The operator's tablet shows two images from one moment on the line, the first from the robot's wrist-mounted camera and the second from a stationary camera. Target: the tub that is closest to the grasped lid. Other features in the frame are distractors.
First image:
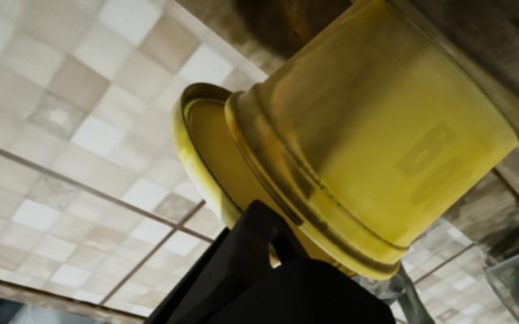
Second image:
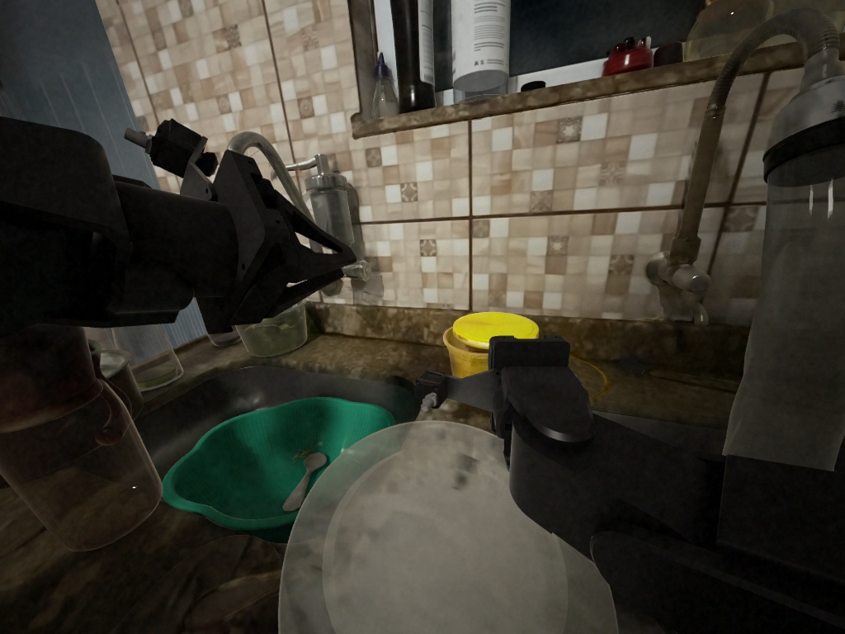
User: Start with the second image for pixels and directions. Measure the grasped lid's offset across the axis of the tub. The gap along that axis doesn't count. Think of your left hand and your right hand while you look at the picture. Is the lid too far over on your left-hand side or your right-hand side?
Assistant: It's too far over on the right-hand side.
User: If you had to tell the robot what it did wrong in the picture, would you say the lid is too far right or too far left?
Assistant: I'd say it's too far right.
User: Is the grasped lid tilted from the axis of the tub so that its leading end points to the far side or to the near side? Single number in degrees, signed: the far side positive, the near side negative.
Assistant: -1
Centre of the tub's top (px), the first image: [312, 178]
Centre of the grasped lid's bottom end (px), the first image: [280, 169]
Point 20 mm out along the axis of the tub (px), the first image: [284, 203]
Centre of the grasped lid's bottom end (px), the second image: [494, 331]
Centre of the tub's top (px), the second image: [482, 335]
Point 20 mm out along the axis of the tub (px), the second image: [482, 322]
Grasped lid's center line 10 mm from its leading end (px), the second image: [494, 325]
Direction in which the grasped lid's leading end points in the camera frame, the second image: [0.06, 0.94, 0.35]
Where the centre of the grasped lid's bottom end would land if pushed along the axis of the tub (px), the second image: [494, 335]
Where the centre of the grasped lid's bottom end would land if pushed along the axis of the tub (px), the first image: [289, 161]
